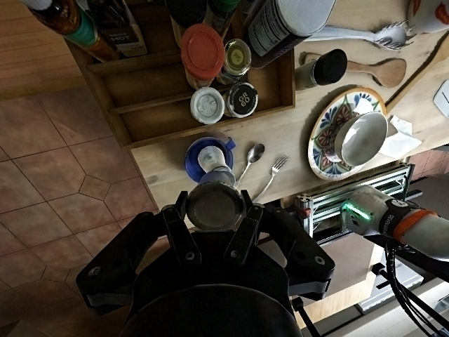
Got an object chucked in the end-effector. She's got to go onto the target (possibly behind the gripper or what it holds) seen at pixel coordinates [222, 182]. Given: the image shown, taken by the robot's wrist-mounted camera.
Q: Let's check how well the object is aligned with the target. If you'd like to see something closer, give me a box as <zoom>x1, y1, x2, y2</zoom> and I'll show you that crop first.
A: <zoom>160, 160, 260, 260</zoom>
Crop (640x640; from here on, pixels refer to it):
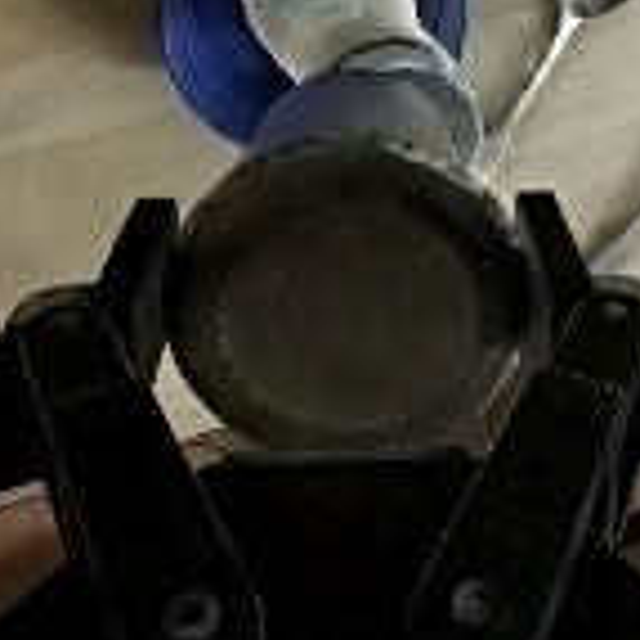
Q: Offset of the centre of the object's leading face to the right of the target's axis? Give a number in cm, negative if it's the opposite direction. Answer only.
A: -1.3
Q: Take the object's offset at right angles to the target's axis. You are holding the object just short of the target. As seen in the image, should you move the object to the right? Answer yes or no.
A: Yes
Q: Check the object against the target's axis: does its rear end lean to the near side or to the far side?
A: Near side
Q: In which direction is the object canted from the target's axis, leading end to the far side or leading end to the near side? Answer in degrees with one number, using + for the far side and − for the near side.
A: 6
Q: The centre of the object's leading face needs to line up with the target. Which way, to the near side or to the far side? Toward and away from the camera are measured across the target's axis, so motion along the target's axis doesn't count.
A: Far side
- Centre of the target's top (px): (401, 142)
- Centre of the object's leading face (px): (352, 164)
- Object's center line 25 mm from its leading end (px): (351, 214)
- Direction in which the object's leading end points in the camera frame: [-0.05, -0.30, 0.95]
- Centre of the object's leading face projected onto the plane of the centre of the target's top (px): (346, 145)
